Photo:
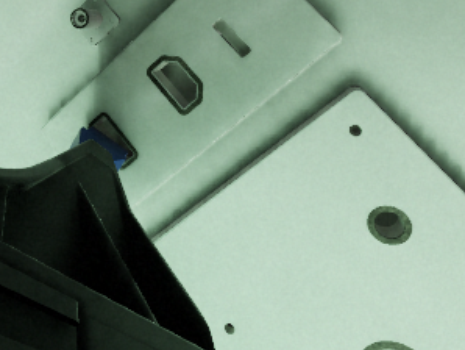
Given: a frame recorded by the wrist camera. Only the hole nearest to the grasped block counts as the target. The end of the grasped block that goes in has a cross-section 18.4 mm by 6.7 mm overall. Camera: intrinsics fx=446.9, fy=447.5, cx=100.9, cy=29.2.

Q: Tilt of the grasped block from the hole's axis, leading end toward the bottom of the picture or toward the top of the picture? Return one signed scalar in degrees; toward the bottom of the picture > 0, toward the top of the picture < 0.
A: -2

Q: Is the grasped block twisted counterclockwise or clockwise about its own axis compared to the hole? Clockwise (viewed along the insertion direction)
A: Counterclockwise

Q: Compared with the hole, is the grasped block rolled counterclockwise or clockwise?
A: Counterclockwise
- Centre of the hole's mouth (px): [112, 140]
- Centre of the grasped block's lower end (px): [106, 144]
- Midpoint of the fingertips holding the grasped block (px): [86, 154]
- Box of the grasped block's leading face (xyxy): [84, 125, 128, 164]
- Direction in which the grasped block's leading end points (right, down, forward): [0.34, -0.04, 0.94]
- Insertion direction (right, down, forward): [0.38, 0.00, 0.92]
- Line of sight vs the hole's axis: 25°
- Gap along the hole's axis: 1.3 mm
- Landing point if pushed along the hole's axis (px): [107, 144]
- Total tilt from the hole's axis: 3°
